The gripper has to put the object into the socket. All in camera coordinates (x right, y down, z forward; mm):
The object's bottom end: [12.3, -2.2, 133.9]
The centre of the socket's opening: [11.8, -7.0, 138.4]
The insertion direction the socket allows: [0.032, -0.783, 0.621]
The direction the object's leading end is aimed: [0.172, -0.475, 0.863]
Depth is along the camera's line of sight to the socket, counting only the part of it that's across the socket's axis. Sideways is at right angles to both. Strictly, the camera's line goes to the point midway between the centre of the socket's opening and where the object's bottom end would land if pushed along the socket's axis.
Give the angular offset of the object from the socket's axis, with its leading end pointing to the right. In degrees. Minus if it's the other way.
6

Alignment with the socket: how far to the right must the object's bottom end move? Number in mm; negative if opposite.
-1

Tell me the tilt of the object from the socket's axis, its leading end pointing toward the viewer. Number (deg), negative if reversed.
-23

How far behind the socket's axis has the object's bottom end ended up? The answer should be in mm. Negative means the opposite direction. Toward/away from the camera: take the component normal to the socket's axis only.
0
